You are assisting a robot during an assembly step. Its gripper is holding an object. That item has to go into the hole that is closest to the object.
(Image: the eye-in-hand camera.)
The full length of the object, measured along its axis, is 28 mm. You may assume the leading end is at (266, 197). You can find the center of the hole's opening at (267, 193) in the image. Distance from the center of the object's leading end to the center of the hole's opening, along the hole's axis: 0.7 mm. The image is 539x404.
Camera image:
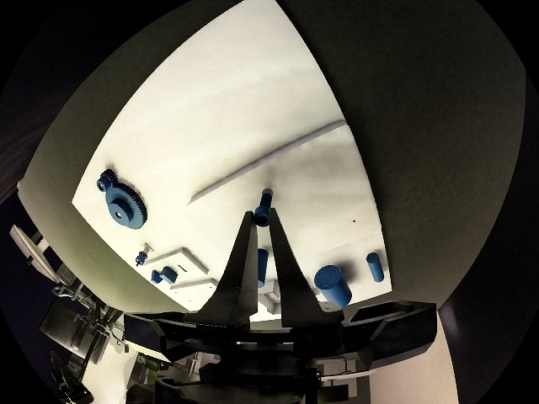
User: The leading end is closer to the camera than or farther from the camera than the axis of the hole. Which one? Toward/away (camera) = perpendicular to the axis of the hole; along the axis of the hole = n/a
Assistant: farther
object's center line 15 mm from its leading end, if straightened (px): (264, 209)
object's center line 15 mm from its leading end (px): (264, 208)
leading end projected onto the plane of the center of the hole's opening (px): (267, 197)
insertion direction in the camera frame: [0.10, -0.57, 0.82]
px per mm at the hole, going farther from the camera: 1.1
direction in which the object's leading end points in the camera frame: [0.10, -0.54, 0.83]
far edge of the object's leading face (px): (266, 201)
